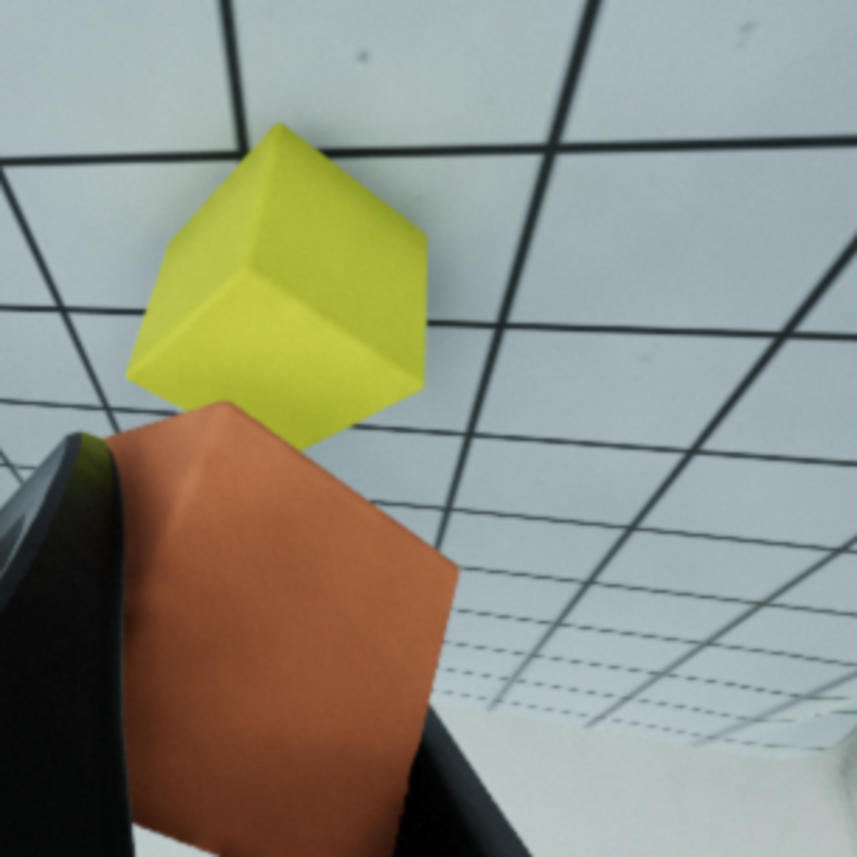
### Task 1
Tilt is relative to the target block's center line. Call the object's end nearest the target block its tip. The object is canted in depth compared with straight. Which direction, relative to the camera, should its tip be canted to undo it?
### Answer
Away from the camera
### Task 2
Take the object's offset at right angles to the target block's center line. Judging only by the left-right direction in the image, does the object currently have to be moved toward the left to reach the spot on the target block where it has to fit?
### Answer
Yes
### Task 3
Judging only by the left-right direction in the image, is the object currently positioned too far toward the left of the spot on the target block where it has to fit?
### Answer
No
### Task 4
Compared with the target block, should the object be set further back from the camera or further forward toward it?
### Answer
Further back
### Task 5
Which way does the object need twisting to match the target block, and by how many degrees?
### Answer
Counterclockwise, 3.9°
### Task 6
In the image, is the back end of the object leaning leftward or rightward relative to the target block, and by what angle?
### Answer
Leftward, 10.7°
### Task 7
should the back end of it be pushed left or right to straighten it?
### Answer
right
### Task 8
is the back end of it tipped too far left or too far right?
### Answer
left
